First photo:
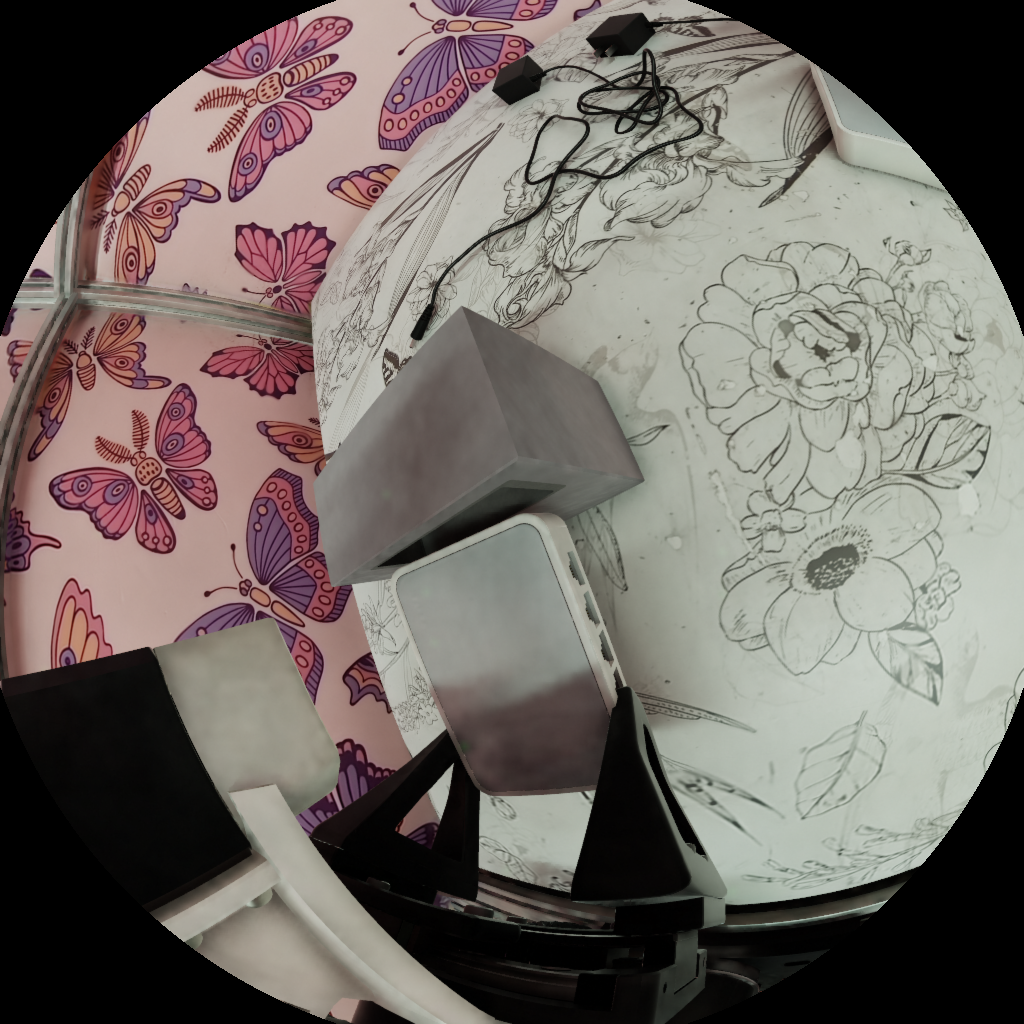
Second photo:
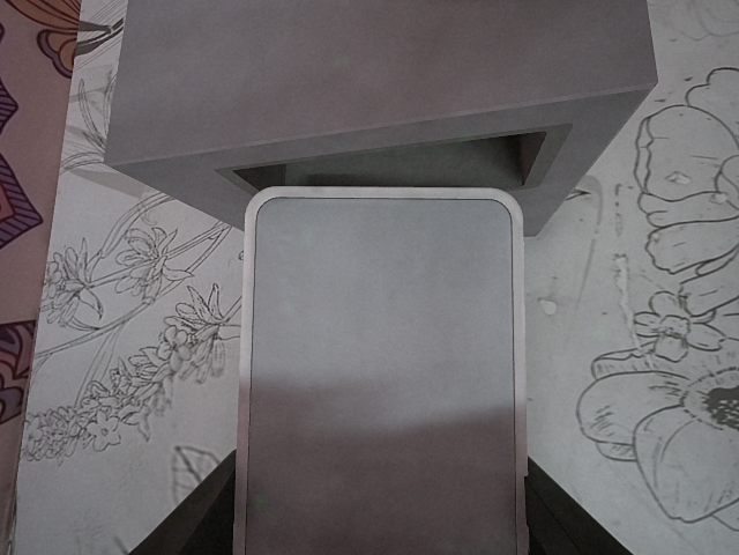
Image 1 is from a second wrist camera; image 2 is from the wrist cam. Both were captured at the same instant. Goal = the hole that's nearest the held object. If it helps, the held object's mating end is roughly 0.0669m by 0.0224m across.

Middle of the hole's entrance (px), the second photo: (383, 179)
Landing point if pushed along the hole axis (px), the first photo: (464, 534)
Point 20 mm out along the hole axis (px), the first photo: (473, 588)
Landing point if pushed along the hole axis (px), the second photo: (382, 188)
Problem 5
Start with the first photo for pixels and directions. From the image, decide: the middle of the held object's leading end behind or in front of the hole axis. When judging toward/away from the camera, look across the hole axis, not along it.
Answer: Behind
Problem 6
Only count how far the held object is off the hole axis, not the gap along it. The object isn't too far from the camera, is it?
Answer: Yes, it is.
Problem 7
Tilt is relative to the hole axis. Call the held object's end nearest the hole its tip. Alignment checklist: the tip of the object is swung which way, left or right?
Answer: left
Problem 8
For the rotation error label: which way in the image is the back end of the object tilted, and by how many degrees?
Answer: Right, 3°
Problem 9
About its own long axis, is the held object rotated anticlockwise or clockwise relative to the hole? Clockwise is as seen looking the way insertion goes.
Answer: Clockwise
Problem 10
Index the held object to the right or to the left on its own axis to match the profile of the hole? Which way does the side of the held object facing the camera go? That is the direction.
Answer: Left
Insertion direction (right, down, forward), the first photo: [-0.31, -0.92, 0.24]
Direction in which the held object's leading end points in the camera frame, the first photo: [-0.35, -0.92, 0.16]
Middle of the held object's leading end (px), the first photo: (467, 542)
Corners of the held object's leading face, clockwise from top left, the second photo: (258, 184), (510, 186), (481, 211), (282, 209)
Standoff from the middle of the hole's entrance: 3.1 mm
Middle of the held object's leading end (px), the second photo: (382, 199)
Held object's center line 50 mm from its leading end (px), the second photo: (380, 387)
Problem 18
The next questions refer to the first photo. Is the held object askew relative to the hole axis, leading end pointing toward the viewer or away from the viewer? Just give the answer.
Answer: Toward
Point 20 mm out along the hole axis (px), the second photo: (382, 255)
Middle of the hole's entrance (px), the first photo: (456, 533)
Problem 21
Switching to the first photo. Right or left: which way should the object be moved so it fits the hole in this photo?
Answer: left
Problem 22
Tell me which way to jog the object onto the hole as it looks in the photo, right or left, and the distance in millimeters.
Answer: Left, 2.9 millimeters
